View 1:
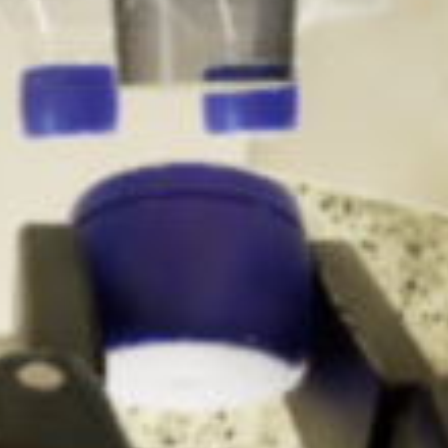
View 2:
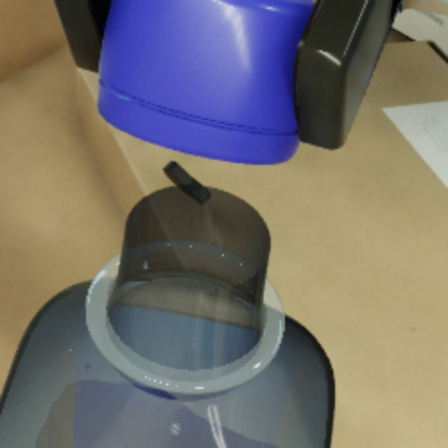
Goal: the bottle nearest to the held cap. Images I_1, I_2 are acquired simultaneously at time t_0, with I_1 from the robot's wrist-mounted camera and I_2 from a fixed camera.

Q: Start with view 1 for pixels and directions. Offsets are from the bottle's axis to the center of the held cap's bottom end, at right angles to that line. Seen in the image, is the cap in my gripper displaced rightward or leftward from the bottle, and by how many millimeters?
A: Leftward, 3.0 mm

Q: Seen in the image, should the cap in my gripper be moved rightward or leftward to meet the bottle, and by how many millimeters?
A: Rightward, 3.0 mm

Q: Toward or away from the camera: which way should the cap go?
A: Away from the camera

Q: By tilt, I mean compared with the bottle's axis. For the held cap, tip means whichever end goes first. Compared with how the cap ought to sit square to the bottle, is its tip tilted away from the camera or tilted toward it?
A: Away from the camera
